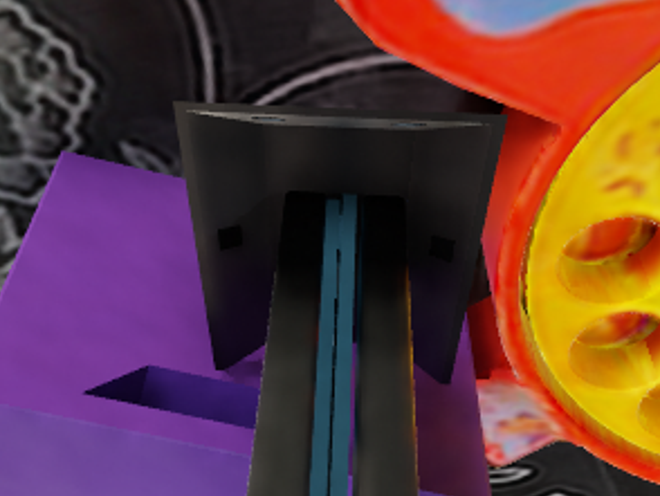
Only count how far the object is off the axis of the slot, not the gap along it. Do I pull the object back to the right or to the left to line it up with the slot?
left
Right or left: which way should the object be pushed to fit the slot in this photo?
It should be pushed to the left.
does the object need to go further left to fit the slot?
yes
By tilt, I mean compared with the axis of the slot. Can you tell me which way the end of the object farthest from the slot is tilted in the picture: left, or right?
Left
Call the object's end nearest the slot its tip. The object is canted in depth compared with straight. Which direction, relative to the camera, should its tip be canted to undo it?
Toward the camera
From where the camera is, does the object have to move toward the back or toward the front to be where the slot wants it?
front
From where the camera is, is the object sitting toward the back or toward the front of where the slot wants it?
back
